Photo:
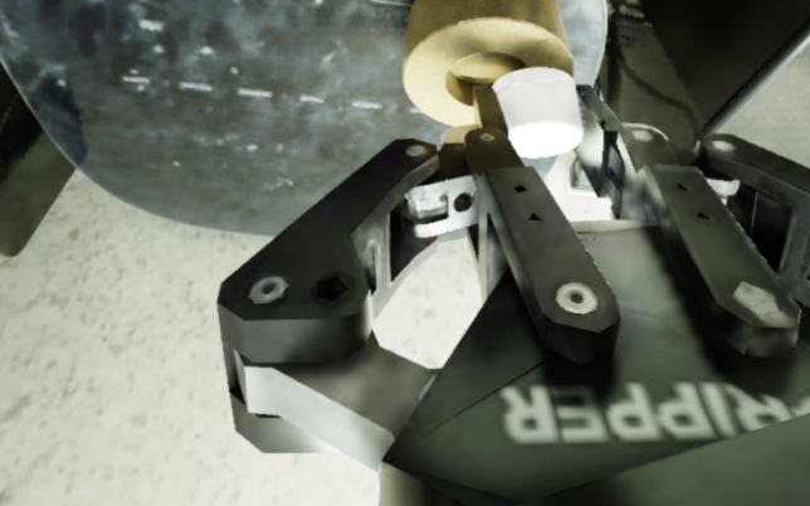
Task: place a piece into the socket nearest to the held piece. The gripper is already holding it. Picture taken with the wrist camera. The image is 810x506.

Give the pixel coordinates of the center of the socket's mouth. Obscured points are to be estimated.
(488, 81)

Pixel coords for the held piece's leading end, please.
(532, 88)

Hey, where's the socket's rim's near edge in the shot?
(483, 52)

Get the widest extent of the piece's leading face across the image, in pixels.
84

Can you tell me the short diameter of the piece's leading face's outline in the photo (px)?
40

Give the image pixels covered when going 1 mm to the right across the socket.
2.8

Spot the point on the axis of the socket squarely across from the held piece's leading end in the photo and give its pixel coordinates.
(488, 91)

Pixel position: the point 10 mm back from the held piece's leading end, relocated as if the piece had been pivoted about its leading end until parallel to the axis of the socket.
(536, 112)

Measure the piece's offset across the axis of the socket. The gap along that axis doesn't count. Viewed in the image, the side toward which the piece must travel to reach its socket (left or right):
Left

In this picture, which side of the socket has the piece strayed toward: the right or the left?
It has strayed toward the right.

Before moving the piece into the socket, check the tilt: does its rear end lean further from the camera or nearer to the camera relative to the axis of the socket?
further
